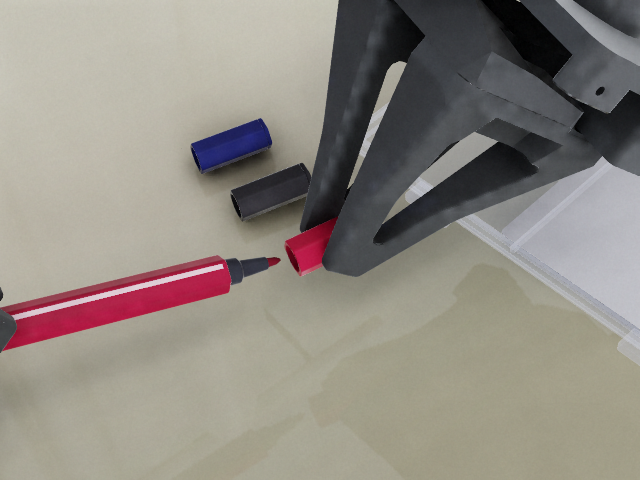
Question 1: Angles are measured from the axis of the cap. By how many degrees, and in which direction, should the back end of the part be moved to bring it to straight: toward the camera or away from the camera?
12°, away from the camera

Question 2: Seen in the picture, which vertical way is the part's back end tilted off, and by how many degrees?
Up, 10°

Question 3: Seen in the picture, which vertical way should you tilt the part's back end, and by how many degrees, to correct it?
Down, 10°

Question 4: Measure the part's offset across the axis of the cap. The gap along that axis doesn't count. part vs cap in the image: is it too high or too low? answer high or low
high
